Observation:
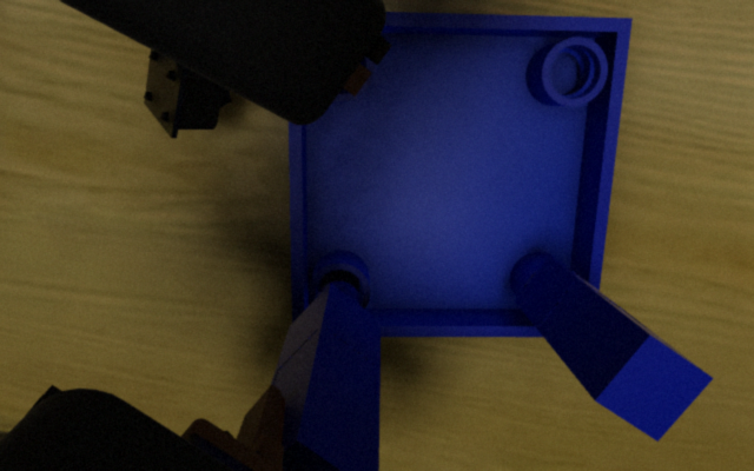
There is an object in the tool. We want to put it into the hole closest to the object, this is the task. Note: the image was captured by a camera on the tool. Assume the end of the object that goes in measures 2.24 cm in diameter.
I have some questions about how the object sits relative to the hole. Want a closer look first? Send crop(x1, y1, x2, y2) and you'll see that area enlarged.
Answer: crop(260, 240, 420, 400)
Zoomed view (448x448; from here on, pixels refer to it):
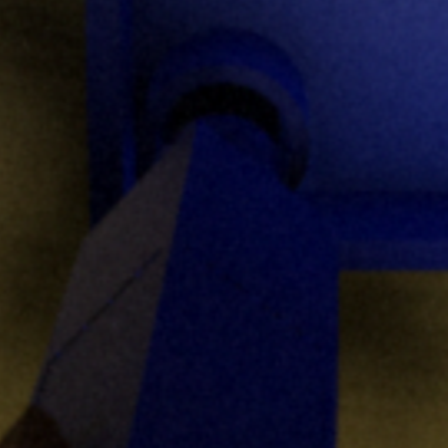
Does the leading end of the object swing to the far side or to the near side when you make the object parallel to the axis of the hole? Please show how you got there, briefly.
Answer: Leading end at (222, 164)
50 mm back along its center line: (195, 322)
If it were straight, that would be at (212, 284)
The difference has a component of 39.9 px to the far side
At about 6.35 px/mm, that's 39.9 / 6.35 = 6.3 mm
Its back end leans asin(6.3 / 50) = 7° that way, so its leading end points to the near side
Answer: Far side
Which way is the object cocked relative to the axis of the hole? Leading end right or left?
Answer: Right
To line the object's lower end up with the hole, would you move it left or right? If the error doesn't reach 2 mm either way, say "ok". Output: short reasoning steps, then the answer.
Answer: Leading end at (222, 164), hole at (223, 146)
Gap along the axis ≈ 10.0 mm
Pushed straight in, it lands at (224, 145)
Its miss has a component of 0.8 px right
Scale that way ≈ 5.51 px/mm
Offset = 0.8 / 5.51 = 0.1 mm
Answer: ok
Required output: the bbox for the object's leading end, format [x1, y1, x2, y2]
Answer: [165, 111, 280, 215]
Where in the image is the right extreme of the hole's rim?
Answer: (291, 151)
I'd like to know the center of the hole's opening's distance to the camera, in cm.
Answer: 28.1 cm
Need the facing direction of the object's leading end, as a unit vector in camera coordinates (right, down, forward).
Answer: [0.01, -0.35, 0.94]
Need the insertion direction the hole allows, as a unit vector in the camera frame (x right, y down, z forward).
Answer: [-0.04, -0.24, 0.97]
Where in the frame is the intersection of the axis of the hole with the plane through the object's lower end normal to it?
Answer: (221, 165)
